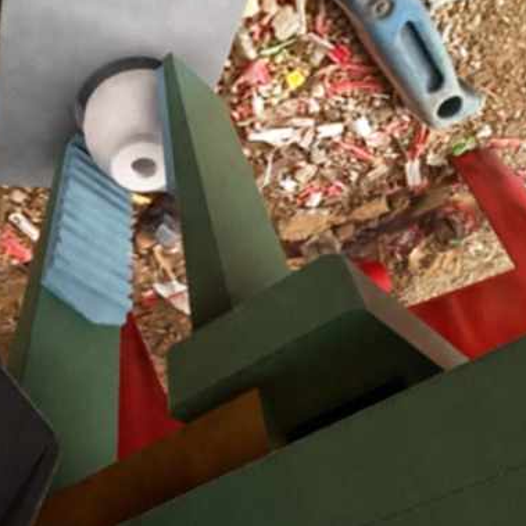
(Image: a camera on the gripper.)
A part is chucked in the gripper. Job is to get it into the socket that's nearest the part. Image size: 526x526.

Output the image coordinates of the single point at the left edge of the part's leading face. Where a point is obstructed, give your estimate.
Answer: (87, 125)
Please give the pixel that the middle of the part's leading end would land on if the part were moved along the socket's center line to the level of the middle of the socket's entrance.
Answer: (139, 106)
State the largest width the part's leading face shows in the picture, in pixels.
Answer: 111 px
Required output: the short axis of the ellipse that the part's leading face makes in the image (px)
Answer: 89 px
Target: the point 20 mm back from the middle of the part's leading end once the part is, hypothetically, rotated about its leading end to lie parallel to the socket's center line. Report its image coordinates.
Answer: (152, 161)
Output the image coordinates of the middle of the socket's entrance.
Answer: (133, 105)
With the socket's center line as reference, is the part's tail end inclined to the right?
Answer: No
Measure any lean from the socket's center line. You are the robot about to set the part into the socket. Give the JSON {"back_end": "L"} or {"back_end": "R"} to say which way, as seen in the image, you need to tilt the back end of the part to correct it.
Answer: {"back_end": "R"}
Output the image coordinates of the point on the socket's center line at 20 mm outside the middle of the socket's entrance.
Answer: (142, 149)
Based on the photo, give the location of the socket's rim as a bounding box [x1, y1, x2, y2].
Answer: [74, 56, 188, 149]
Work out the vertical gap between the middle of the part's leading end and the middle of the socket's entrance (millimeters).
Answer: 4.5 mm
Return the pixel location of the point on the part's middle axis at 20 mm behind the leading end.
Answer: (143, 161)
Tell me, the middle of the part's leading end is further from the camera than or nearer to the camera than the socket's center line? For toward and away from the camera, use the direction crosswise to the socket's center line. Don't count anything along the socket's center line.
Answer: Further
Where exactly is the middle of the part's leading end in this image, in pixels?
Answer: (141, 115)
